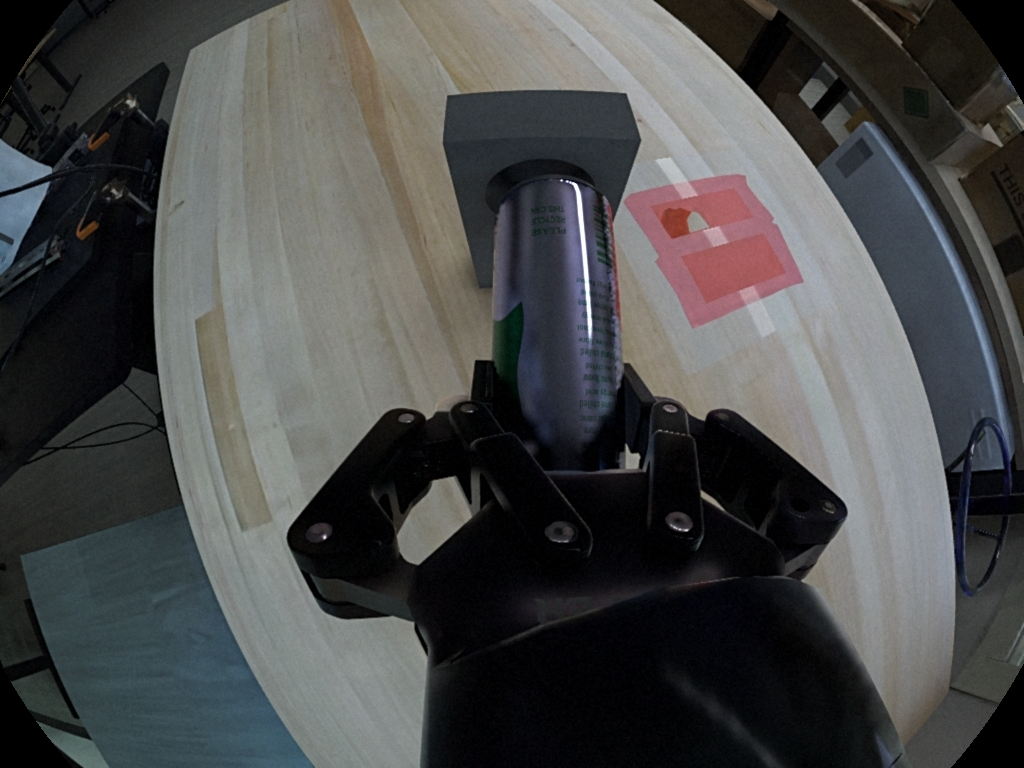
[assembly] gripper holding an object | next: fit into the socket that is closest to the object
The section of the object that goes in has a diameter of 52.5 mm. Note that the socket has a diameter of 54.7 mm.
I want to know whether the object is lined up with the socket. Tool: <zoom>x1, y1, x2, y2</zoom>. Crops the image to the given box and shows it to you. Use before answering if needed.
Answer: <zoom>260, 0, 820, 560</zoom>
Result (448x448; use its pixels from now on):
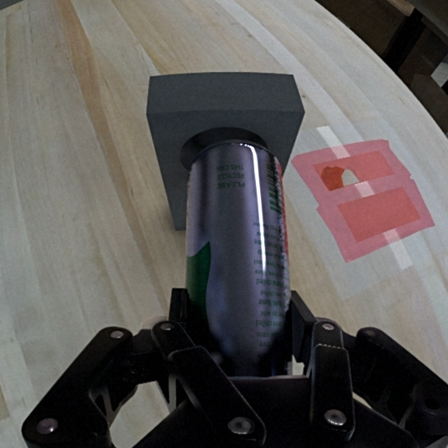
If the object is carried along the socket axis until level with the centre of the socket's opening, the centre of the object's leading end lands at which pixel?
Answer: (232, 148)
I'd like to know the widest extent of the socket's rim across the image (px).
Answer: 89 px
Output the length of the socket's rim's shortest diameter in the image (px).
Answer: 53 px
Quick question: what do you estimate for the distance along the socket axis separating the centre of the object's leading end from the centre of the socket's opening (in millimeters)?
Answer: 10.5 mm
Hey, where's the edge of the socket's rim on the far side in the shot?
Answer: (227, 179)
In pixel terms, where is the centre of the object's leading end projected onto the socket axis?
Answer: (225, 169)
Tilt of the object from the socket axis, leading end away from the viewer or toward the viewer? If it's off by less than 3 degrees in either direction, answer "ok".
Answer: ok
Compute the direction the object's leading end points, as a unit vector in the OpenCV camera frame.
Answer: [0.01, -0.99, 0.17]
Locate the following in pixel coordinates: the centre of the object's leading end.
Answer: (234, 162)
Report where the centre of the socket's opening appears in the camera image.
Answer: (224, 156)
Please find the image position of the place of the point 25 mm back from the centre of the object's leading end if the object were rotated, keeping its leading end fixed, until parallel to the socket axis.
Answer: (237, 198)
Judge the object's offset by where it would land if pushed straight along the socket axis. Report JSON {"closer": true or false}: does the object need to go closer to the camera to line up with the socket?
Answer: {"closer": false}
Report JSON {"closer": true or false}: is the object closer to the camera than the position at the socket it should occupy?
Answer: {"closer": true}
